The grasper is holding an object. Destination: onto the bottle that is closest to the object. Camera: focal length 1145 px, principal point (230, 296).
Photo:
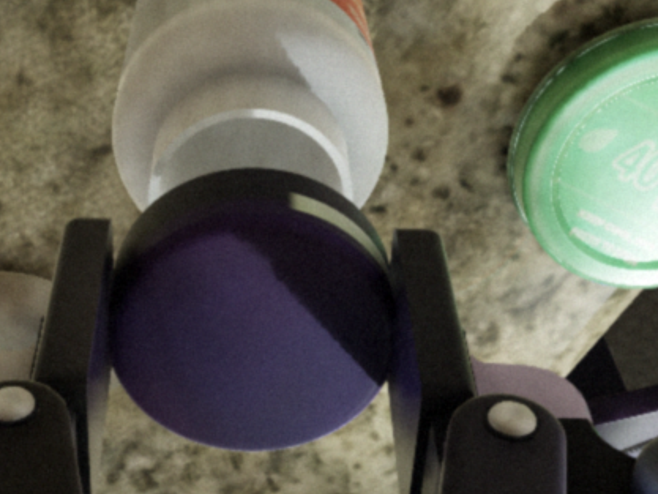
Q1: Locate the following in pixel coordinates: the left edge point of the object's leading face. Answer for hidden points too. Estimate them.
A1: (114, 289)
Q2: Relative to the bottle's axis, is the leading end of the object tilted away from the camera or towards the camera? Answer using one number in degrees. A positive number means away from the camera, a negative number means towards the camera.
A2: 0
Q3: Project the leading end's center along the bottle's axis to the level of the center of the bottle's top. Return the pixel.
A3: (250, 191)
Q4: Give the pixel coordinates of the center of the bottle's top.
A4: (250, 202)
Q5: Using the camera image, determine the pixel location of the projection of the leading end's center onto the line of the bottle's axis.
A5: (251, 299)
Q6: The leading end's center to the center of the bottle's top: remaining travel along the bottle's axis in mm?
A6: 28.4 mm
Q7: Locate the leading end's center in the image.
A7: (251, 287)
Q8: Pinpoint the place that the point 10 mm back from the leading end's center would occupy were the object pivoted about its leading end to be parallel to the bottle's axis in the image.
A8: (252, 328)
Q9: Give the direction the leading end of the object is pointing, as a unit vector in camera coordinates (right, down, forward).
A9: [0.01, -0.57, 0.82]
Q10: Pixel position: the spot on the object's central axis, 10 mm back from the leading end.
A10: (252, 328)
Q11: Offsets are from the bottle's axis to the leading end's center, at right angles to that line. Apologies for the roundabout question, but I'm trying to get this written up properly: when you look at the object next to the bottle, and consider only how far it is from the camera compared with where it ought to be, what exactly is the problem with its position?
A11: It's too close to the camera
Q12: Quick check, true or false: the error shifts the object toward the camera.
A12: True
